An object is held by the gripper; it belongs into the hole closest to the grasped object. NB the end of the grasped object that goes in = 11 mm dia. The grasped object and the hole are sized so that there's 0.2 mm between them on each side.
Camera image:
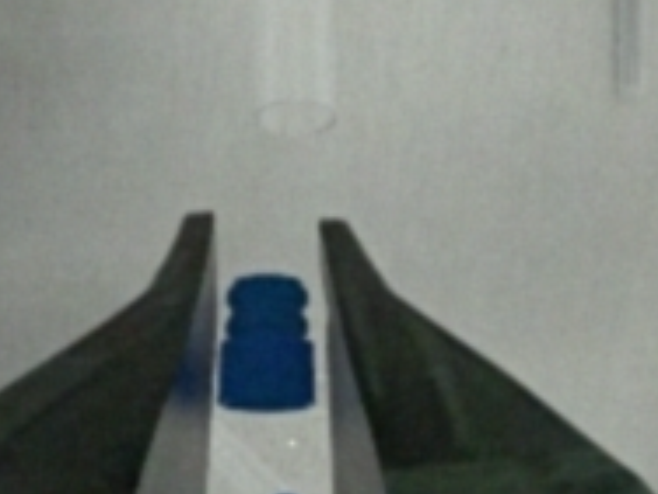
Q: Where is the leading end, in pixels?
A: [267, 283]
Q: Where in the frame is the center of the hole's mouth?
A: [295, 119]
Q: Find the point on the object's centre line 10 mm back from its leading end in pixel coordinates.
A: [266, 355]
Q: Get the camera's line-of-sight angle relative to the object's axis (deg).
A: 75
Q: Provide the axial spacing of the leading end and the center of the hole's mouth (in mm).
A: 26.4
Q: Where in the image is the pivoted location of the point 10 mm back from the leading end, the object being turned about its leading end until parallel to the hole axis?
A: [266, 355]
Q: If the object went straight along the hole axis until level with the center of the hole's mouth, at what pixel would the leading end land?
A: [269, 105]
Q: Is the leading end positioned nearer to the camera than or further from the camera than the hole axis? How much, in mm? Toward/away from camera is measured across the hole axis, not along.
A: 4.6 mm nearer
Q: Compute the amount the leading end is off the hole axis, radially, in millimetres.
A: 5.9
